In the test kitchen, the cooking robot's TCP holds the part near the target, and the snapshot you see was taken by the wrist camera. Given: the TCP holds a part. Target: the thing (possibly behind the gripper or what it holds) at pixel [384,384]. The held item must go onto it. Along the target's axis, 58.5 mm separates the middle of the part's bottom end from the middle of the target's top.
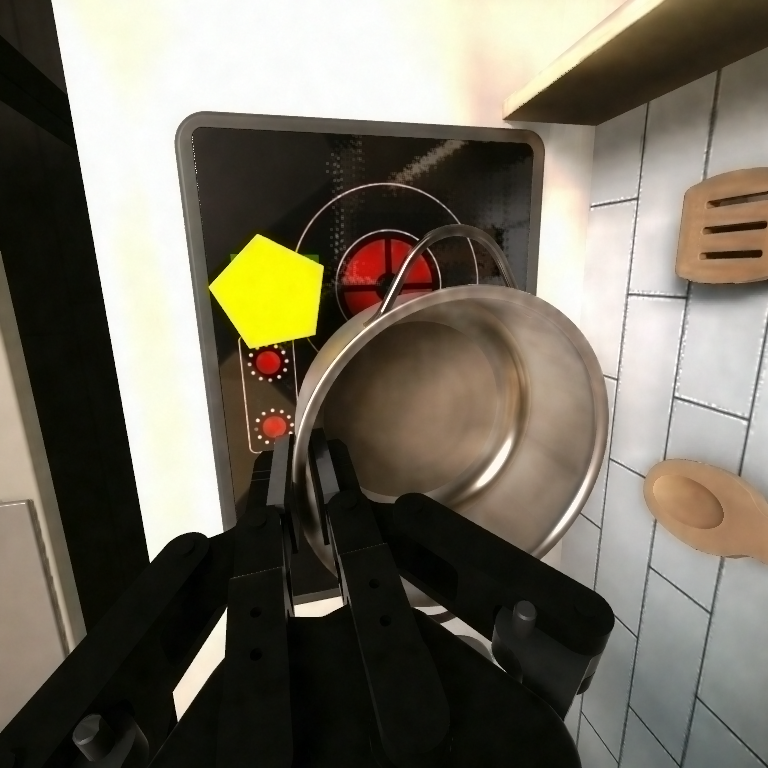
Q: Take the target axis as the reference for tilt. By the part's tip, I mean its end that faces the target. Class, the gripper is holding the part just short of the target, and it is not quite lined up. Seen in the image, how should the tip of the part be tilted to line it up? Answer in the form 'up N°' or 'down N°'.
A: down 2°
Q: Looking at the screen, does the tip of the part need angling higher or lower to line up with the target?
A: Lower
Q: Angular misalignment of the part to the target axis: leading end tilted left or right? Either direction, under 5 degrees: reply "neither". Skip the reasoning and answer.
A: neither
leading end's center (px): (414, 413)
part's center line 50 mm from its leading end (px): (464, 458)
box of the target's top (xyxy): [189, 125, 534, 606]
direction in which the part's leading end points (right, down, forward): [-0.29, -0.26, 0.92]
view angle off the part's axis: 29 degrees
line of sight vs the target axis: 20 degrees
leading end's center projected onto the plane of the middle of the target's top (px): (383, 383)
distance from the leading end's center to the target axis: 1 mm
